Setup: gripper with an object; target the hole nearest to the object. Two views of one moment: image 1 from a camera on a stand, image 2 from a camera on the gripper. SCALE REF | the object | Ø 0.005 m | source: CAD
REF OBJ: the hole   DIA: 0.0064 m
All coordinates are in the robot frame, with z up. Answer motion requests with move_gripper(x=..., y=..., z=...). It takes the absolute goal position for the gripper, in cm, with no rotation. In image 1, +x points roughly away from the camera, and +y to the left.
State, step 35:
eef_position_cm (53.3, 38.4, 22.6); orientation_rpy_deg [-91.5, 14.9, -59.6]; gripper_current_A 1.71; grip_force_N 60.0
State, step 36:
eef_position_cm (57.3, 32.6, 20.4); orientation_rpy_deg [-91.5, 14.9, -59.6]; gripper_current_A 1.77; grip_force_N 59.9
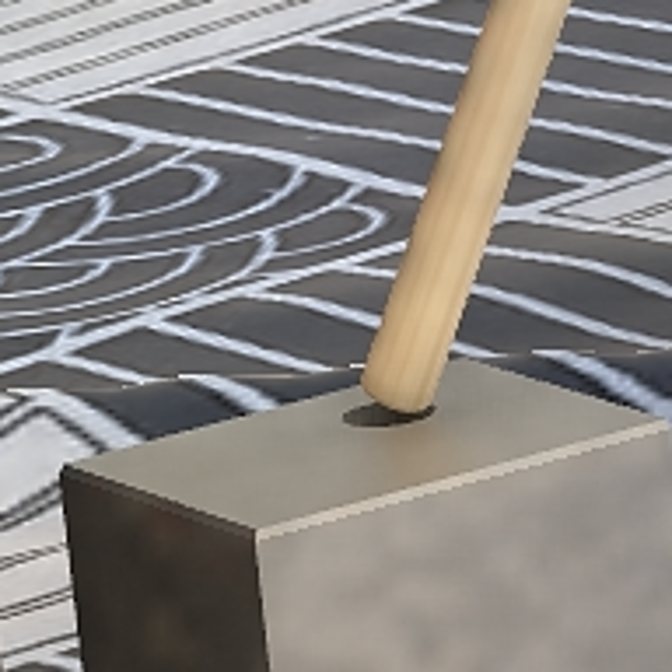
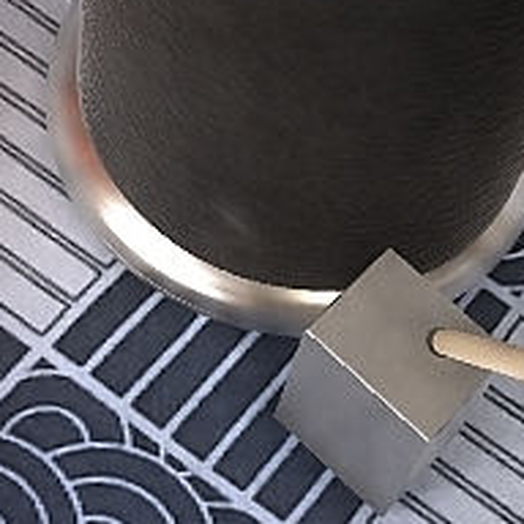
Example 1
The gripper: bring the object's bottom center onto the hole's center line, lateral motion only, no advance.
move_gripper(x=57.3, y=32.6, z=20.4)
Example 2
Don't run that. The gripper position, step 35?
(53.3, 38.4, 22.6)
